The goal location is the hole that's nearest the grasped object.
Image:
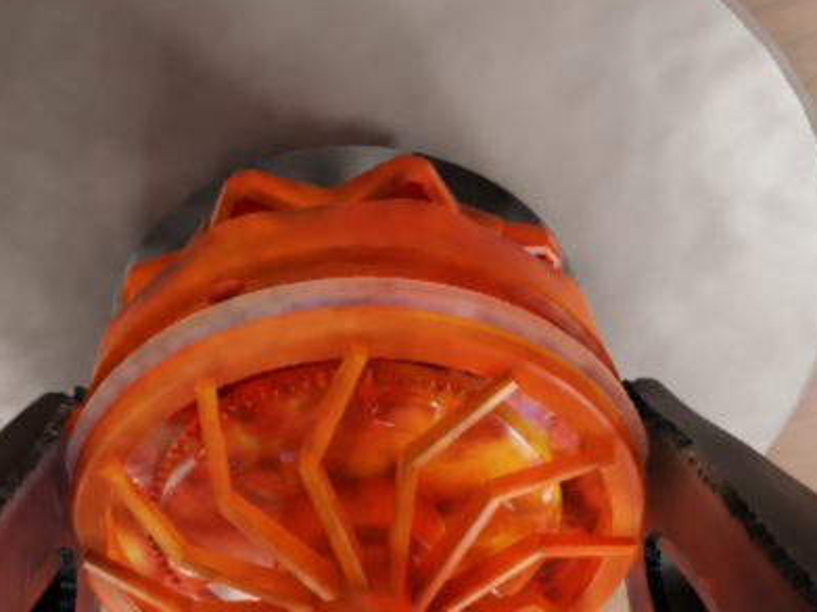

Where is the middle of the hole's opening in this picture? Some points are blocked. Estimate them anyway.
[347, 347]
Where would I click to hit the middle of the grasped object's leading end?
[349, 342]
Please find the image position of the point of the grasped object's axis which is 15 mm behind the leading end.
[354, 454]
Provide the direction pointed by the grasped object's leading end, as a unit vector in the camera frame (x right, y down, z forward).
[-0.01, -0.50, 0.87]
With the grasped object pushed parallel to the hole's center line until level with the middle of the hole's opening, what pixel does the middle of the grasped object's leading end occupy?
[348, 321]
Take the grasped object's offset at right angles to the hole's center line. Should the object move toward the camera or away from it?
away
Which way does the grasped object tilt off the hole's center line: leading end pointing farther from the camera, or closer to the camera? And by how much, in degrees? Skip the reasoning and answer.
1 deg closer
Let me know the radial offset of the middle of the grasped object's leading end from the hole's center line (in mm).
4
